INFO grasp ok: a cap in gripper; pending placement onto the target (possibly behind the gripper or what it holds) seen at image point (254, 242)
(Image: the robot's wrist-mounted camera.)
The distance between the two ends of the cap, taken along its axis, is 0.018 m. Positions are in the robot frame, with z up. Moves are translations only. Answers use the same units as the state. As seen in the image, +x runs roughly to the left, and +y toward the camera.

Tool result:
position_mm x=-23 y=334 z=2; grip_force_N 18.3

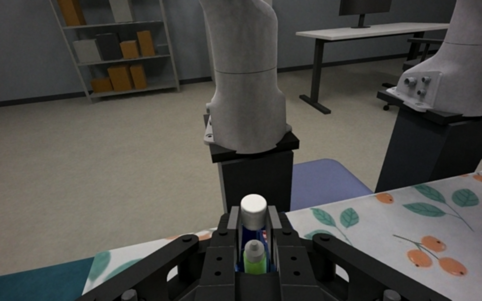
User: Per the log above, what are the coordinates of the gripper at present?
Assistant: x=-23 y=334 z=2

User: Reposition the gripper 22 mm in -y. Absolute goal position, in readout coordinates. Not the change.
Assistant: x=-23 y=312 z=2

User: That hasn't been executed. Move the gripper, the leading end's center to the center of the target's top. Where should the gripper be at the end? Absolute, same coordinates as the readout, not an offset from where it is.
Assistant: x=-22 y=338 z=-18
